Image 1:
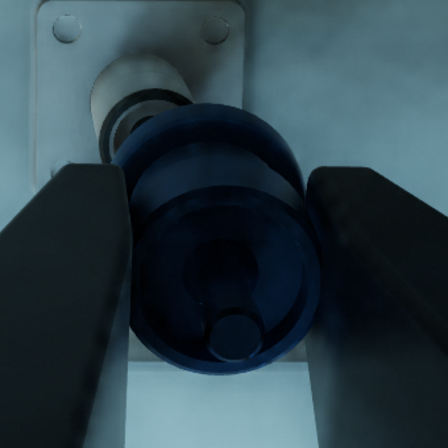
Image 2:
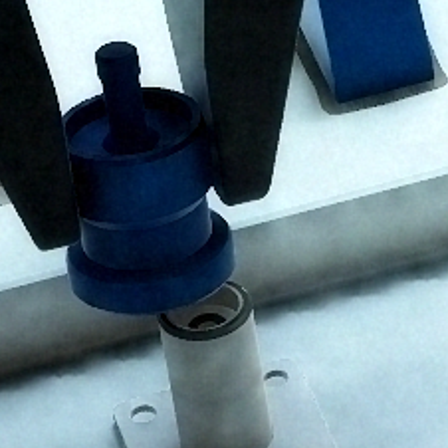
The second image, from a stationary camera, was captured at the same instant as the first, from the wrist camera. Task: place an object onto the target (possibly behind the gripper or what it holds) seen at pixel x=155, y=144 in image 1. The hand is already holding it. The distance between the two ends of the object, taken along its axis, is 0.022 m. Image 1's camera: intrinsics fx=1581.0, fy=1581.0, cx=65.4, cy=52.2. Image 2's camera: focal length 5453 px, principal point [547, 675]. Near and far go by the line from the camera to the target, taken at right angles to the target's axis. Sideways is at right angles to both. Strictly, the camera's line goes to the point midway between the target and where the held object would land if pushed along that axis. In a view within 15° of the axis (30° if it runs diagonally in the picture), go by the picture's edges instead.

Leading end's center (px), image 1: [202, 195]
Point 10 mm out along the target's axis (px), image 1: [168, 179]
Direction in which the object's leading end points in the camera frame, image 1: [-0.01, -0.30, 0.95]
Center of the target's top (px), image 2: [203, 305]
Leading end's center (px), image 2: [153, 274]
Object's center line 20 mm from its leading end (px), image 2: [119, 74]
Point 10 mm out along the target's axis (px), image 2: [187, 215]
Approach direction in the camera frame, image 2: [0.09, 0.74, 0.67]
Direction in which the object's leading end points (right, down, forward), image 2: [0.11, 0.81, 0.57]
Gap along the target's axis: 2.3 mm
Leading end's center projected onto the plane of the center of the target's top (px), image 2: [157, 294]
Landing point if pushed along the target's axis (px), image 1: [199, 187]
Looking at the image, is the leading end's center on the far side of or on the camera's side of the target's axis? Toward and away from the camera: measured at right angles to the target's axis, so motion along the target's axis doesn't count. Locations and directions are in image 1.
Far side
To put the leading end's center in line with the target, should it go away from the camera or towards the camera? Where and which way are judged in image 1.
Towards
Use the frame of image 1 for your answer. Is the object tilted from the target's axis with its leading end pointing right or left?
Right
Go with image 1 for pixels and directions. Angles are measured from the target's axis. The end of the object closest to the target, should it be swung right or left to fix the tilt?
It should be swung left.
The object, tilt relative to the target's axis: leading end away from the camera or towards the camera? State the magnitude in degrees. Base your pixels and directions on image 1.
Towards, 6°
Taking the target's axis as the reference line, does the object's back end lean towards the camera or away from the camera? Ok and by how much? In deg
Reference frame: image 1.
Away, 6°
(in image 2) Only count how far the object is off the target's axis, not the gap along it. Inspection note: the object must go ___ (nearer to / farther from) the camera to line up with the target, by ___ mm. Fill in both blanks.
Nearer to, 2.7 mm
